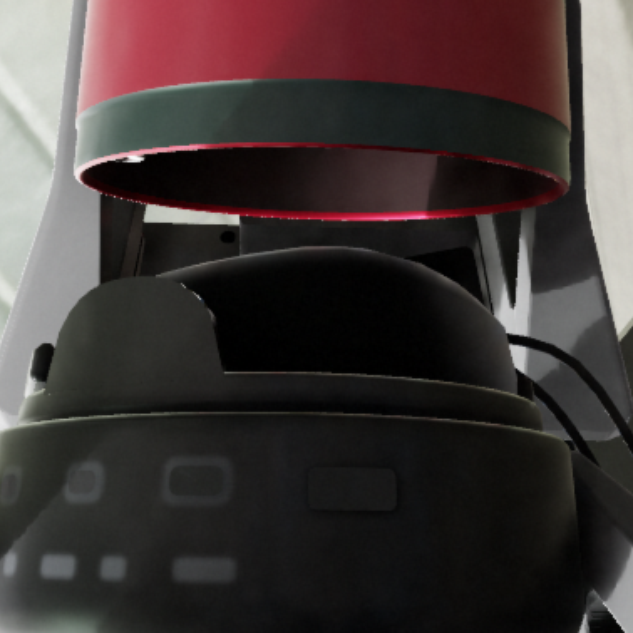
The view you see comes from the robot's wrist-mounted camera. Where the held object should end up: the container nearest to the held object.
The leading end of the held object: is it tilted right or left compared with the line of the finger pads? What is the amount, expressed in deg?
Right, 1°

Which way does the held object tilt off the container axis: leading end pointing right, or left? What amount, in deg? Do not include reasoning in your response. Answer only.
Left, 1°

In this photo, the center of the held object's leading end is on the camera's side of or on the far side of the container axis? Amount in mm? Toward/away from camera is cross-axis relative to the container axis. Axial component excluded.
0 mm

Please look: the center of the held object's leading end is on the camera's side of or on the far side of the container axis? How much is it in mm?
0 mm

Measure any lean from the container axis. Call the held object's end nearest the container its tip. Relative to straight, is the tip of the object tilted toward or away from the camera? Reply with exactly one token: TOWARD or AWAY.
AWAY

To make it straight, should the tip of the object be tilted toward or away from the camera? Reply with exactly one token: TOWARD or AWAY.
TOWARD
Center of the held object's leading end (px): (314, 276)
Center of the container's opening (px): (320, 191)
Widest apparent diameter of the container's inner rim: 477 px
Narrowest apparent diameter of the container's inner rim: 72 px
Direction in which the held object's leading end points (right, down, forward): [0.01, -0.89, 0.46]
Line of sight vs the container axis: 82°
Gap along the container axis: 11 mm
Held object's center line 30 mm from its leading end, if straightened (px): (308, 523)
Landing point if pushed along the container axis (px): (317, 190)
